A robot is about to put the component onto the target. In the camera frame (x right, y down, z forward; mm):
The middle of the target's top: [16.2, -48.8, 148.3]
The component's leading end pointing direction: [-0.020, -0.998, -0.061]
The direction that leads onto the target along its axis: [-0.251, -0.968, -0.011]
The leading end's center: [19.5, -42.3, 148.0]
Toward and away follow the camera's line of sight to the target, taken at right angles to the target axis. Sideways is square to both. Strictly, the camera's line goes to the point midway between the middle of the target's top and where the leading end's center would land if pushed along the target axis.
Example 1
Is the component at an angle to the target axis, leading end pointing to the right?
yes
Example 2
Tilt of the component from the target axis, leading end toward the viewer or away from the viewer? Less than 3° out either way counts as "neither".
neither
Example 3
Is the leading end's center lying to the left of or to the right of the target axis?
right
